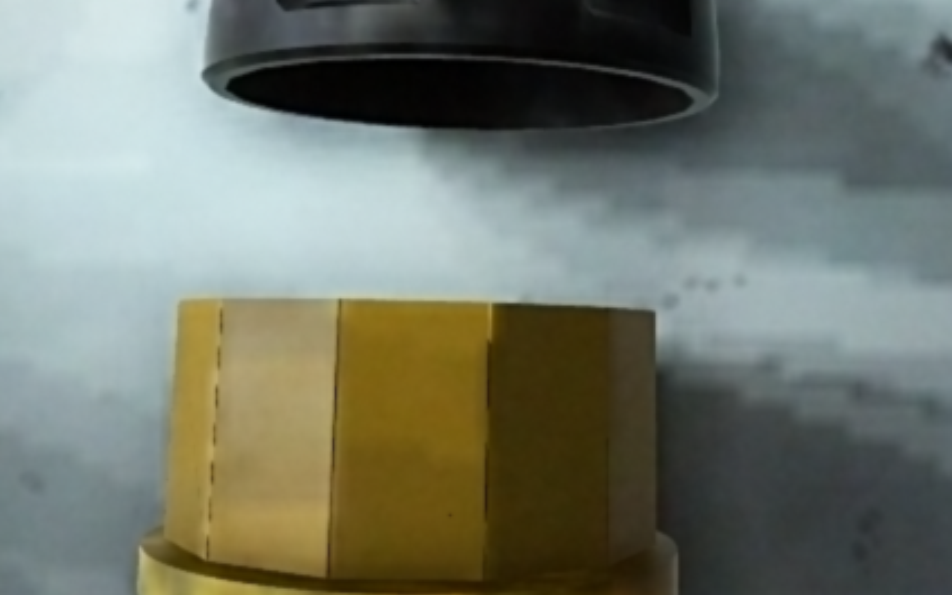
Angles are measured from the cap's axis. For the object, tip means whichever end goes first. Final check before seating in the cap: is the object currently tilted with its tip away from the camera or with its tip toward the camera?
It is tilted with its tip 3° away from the camera.
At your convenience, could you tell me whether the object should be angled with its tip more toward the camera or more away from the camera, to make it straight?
Toward
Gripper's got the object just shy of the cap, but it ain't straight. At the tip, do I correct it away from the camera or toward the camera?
Toward
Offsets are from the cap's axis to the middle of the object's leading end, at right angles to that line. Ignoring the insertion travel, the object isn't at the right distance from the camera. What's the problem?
It's too close to the camera.
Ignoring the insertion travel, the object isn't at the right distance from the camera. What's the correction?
Move it farther from the camera.
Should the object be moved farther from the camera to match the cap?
Yes
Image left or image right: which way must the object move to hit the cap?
Image right
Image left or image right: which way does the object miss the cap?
Image left
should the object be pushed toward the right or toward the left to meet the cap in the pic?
toward the right
